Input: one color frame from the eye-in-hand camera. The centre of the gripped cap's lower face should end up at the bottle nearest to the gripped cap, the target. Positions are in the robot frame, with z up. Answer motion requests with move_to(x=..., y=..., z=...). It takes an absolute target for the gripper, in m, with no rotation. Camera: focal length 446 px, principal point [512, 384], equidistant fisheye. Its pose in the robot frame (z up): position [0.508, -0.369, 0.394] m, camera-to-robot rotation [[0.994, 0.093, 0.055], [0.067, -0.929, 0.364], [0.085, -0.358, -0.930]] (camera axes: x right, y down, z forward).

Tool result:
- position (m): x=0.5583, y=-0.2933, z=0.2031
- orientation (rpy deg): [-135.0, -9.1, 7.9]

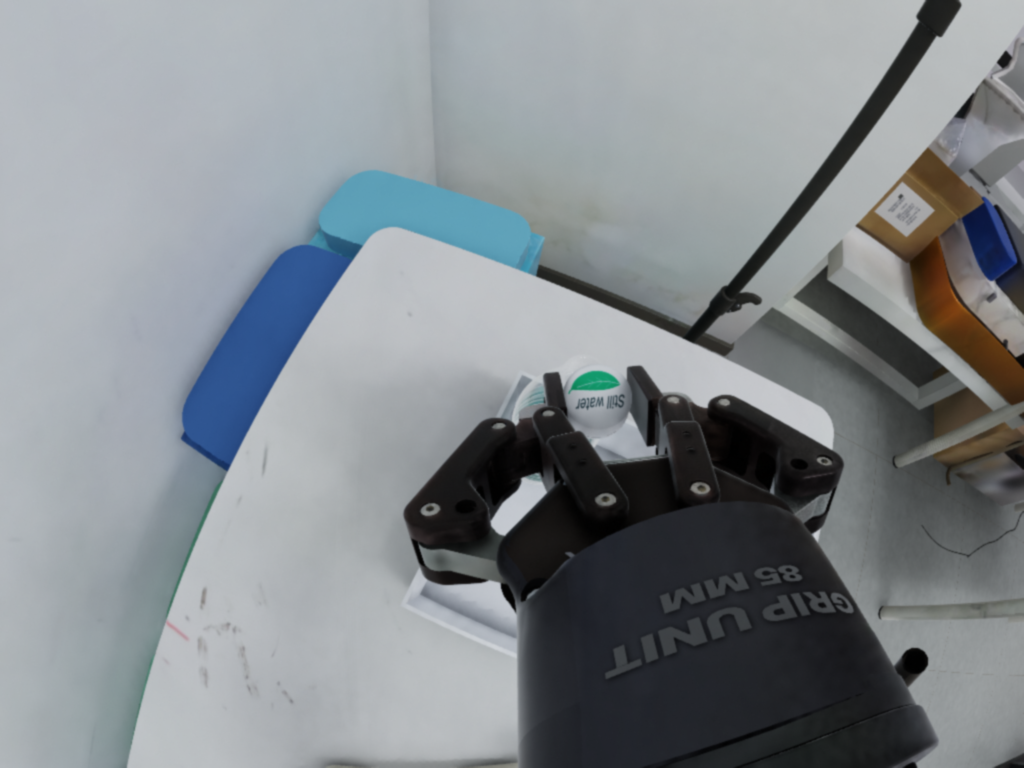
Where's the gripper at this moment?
x=0.5583, y=-0.2933, z=0.2031
